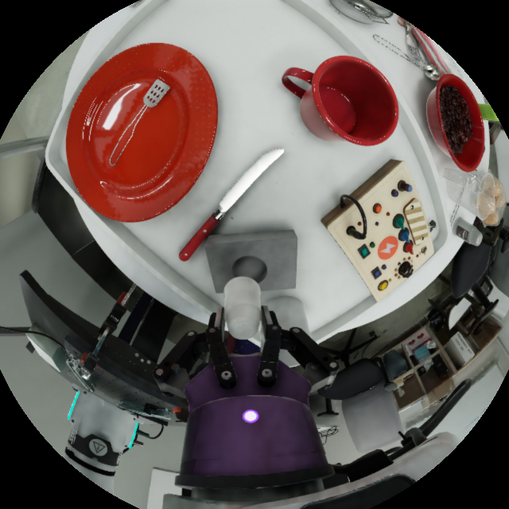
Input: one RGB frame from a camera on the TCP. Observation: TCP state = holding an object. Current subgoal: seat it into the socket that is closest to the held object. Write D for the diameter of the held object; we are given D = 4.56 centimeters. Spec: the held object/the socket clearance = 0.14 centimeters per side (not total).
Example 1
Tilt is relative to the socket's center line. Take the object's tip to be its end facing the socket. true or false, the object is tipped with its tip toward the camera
false

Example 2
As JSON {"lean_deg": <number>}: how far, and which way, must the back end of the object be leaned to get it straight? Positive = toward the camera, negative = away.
{"lean_deg": -9}

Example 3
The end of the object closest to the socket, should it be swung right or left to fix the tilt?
It should be swung right.

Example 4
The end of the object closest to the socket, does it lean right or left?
It leans left.

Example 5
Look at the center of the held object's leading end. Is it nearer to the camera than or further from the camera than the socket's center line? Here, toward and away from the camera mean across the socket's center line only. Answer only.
Further

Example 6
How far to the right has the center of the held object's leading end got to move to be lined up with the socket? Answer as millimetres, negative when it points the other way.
7.5

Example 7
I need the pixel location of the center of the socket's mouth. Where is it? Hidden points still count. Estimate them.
[249, 271]

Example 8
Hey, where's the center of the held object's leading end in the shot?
[242, 292]

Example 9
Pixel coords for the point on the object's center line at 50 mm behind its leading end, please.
[242, 317]

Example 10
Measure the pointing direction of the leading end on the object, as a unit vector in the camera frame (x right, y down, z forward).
[-0.07, -0.35, 0.94]

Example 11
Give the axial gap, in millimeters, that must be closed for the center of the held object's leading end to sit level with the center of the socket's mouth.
33.9 mm

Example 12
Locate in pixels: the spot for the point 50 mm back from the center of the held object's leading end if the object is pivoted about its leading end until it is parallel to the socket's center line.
[239, 323]

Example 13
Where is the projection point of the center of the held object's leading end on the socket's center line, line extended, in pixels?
[248, 286]
